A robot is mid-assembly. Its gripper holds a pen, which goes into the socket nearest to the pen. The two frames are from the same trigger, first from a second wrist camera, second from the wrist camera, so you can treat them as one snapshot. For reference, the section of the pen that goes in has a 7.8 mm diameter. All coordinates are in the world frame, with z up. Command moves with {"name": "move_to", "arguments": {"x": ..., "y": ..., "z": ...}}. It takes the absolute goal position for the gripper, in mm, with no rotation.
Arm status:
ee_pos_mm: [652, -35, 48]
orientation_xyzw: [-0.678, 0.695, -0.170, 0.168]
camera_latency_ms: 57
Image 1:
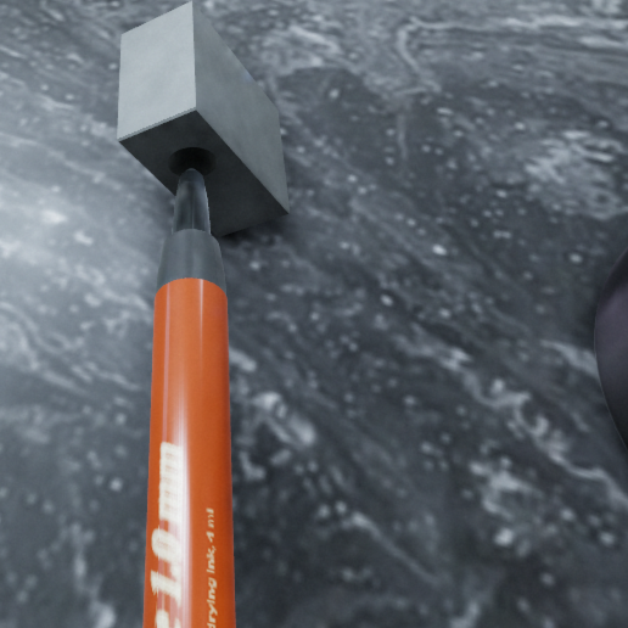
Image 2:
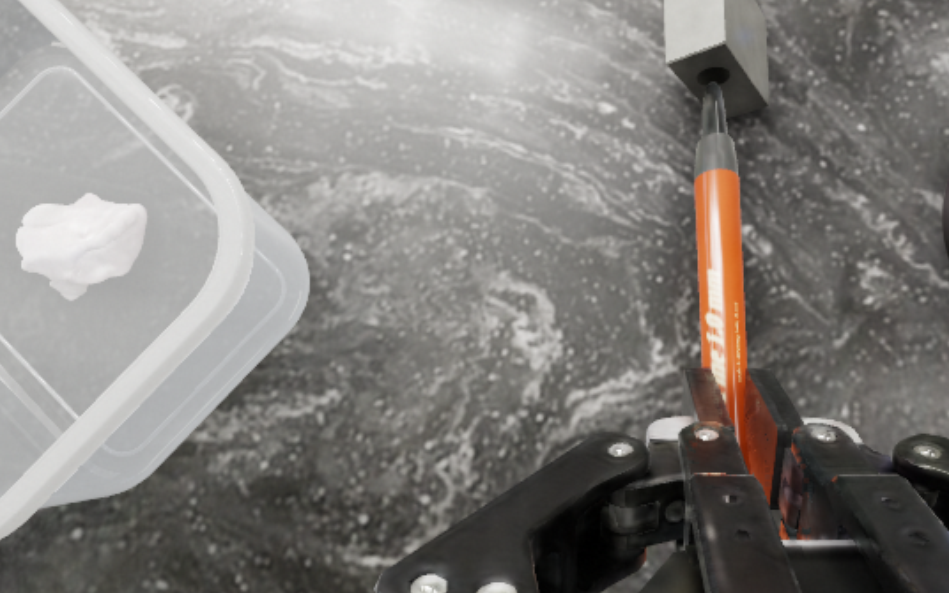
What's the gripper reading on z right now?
48

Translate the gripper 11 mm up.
{"name": "move_to", "arguments": {"x": 652, "y": -35, "z": 59}}
